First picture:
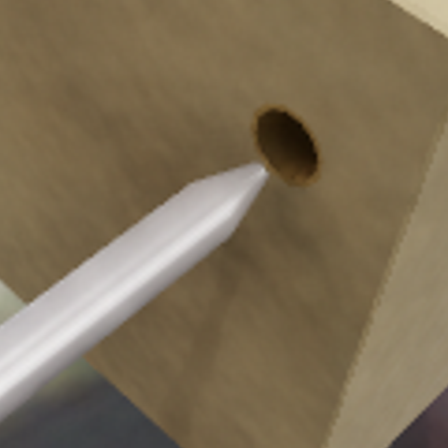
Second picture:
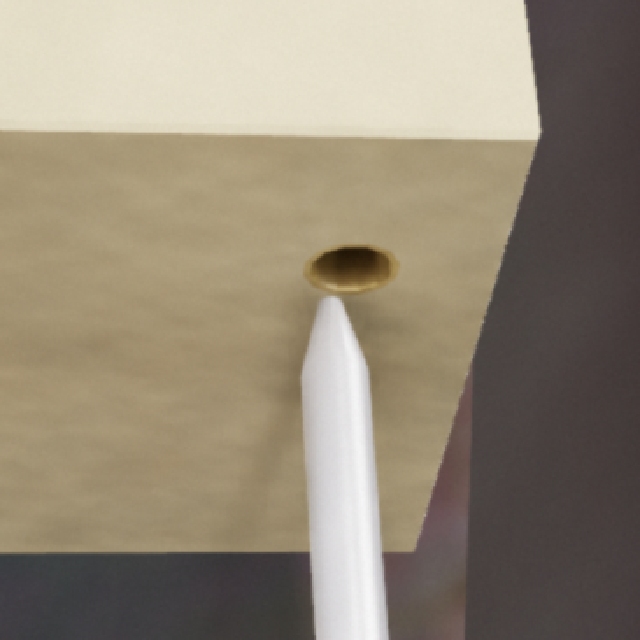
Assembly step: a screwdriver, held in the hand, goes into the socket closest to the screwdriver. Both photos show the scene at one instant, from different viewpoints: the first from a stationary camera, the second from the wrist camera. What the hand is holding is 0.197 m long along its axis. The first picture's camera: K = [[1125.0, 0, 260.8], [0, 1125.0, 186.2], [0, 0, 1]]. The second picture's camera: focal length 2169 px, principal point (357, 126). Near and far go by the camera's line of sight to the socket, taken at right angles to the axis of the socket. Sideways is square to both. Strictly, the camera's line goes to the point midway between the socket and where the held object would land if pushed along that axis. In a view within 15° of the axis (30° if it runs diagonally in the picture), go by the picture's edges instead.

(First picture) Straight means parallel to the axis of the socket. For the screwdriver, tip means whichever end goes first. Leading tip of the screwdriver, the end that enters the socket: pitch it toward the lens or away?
Away

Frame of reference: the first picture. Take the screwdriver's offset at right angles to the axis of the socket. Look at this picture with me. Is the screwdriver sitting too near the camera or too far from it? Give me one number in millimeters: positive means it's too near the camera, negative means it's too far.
-3.6 mm

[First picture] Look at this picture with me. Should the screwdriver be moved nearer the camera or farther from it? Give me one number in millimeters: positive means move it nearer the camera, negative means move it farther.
+3.6 mm
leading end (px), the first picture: (259, 171)
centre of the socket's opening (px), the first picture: (286, 145)
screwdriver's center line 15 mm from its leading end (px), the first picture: (123, 276)
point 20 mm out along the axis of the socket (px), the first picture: (93, 276)
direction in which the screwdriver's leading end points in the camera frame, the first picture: [0.66, -0.52, 0.55]
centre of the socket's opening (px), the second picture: (351, 269)
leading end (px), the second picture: (330, 302)
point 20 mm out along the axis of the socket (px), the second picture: (366, 508)
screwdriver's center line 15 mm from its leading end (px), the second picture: (341, 483)
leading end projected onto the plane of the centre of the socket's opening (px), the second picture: (329, 292)
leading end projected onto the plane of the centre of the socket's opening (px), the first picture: (266, 166)
